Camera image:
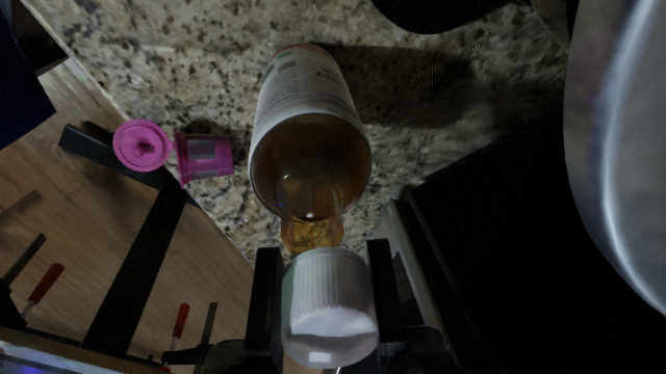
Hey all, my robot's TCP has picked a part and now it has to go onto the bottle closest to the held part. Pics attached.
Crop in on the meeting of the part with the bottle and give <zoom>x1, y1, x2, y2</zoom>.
<zoom>210, 154, 430, 374</zoom>
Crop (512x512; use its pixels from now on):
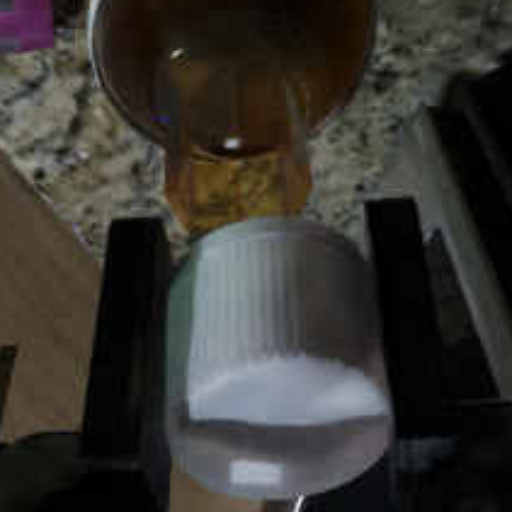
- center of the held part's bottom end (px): (269, 290)
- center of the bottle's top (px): (239, 191)
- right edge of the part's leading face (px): (371, 279)
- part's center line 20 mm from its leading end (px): (282, 406)
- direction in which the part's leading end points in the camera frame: [-0.10, -0.57, 0.82]
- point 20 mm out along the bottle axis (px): (246, 274)
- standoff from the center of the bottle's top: 24.6 mm
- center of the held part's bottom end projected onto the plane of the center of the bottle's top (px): (258, 186)

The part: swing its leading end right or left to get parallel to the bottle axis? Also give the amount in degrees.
0°
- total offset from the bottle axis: 3.4 mm
